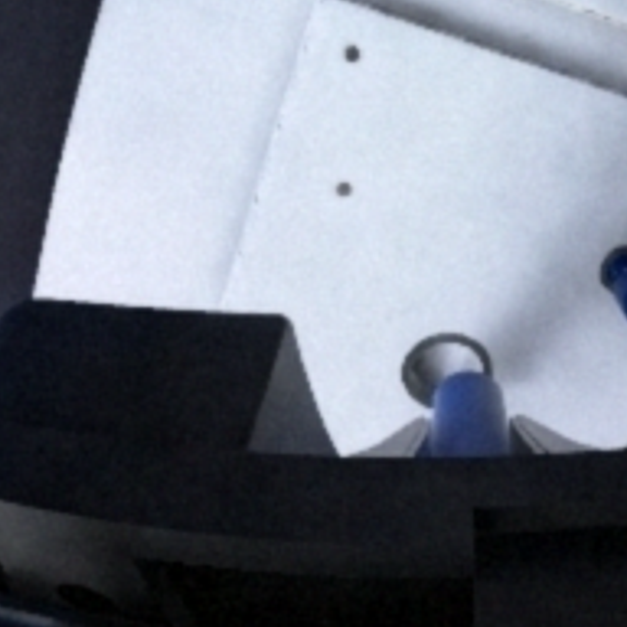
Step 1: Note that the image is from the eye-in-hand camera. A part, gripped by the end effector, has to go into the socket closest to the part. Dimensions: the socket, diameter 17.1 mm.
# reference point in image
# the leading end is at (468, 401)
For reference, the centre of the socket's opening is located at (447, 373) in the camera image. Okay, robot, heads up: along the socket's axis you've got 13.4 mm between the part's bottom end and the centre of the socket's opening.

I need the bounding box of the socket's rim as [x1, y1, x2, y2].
[411, 342, 482, 402]

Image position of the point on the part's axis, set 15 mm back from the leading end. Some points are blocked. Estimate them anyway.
(470, 427)

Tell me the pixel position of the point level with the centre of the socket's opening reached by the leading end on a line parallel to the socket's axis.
(462, 372)

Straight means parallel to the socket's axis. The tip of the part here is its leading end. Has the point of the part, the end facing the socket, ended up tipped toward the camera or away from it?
Away from it

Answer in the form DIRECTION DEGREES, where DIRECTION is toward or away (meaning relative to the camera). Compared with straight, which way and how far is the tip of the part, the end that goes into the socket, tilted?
away 11

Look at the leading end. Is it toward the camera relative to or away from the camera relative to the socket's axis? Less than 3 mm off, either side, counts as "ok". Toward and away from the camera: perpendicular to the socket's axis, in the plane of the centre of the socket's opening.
ok

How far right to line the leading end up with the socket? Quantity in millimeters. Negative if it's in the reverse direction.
-3.5

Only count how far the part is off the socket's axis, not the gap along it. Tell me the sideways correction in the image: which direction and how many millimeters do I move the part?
Left, 3.5 mm

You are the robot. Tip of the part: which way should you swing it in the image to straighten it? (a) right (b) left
b
